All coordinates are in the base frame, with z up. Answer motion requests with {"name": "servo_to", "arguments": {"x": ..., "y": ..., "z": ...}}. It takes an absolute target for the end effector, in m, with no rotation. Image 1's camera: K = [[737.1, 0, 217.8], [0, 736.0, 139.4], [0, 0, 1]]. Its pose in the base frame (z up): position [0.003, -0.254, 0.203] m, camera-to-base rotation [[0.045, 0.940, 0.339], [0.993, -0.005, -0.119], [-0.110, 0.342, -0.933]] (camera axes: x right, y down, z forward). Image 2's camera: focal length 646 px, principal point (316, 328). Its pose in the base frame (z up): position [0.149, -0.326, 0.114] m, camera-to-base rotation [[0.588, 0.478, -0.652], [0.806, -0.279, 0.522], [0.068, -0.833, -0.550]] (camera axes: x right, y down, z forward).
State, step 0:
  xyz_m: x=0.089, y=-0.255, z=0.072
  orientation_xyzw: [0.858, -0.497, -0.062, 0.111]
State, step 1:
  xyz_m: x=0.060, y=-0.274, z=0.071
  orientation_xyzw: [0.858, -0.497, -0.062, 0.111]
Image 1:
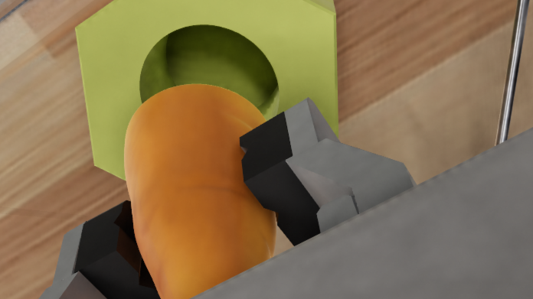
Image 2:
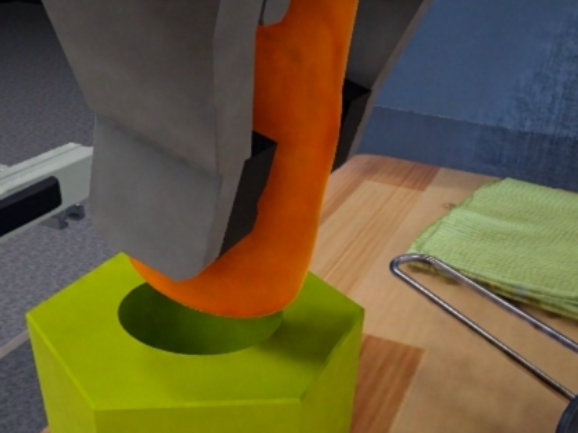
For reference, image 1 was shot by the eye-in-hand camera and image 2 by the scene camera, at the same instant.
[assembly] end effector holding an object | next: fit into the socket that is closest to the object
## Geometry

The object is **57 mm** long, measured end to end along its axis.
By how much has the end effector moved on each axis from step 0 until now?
x=-0.029, y=-0.019, z=-0.001
